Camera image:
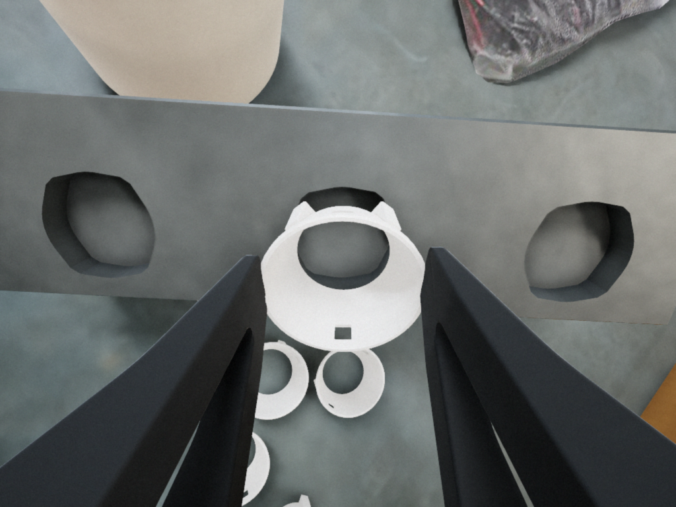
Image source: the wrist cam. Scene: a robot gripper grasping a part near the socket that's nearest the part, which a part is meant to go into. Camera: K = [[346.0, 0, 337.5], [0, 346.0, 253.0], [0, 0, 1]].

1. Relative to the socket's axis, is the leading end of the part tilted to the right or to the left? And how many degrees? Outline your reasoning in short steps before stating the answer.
Leading end at x=343, y=252
10 mm back along its center line: x=342, y=274
If it were straight, that would be at x=343, y=267
The difference has a component of 1.2 px to the left
At about 4.09 px/mm, that's 1.2 / 4.09 = 0.3 mm
Its back end leans asin(0.3 / 10) = 2° that way, so its leading end points to the right
Answer: Right, 2°
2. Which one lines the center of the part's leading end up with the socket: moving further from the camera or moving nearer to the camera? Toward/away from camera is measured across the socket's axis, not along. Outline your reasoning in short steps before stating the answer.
Leading end at x=343, y=252, socket at x=342, y=241
Gap along the axis ≈ 19.3 mm
Pushed straight in, it lands at x=342, y=232
Its miss has a component of 9.0 px nearer to the camera
Scale that way ≈ 2.95 px/mm
Offset = 9.0 / 2.95 = 3.1 mm
Answer: Further
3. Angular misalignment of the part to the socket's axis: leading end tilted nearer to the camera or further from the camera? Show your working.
Leading end at x=343, y=252
10 mm back along its center line: x=342, y=274
If it were straight, that would be at x=343, y=267
The difference has a component of 7.3 px further from the camera
At about 3.77 px/mm, that's 7.3 / 3.77 = 1.9 mm
Its back end leans asin(1.9 / 10) = 11° that way, so its leading end points nearer to the camera
Answer: Nearer
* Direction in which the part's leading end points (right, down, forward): [0.02, -0.52, 0.85]
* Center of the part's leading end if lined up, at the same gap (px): x=342, y=263
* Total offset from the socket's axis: 3.1 mm
